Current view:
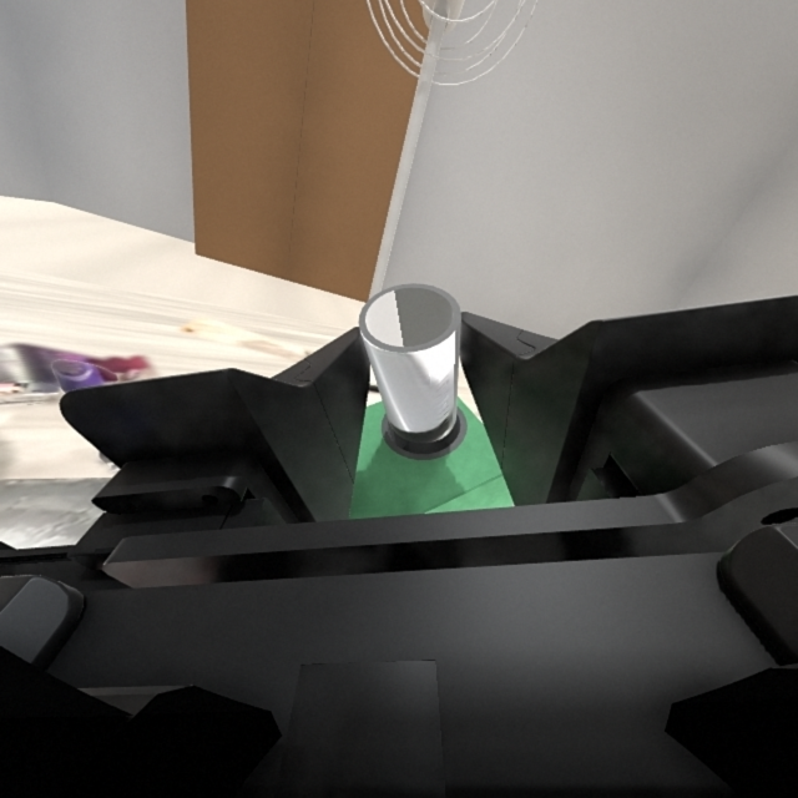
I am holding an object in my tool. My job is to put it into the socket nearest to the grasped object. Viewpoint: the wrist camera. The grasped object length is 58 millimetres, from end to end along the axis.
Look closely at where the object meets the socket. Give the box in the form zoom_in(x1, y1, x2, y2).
zoom_in(250, 180, 550, 480)
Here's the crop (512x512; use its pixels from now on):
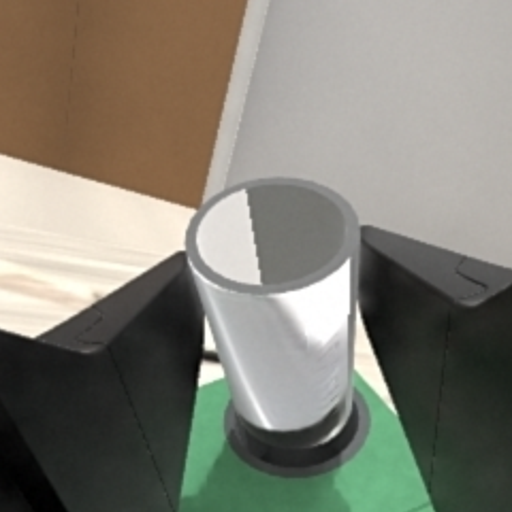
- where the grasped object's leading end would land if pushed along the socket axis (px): [295, 423]
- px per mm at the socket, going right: 3.3
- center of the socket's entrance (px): [294, 415]
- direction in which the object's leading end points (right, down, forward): [0.14, 0.59, 0.80]
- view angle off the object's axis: 34 degrees
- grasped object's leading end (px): [291, 396]
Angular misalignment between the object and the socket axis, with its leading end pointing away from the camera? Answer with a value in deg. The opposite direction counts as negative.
11
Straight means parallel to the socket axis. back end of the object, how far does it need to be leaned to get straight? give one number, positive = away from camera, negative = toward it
+11°
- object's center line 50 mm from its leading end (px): [273, 261]
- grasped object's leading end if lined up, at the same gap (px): [290, 389]
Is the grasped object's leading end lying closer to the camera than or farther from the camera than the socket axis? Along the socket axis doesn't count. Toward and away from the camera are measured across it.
closer
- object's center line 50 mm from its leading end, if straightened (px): [270, 234]
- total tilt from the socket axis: 11 degrees
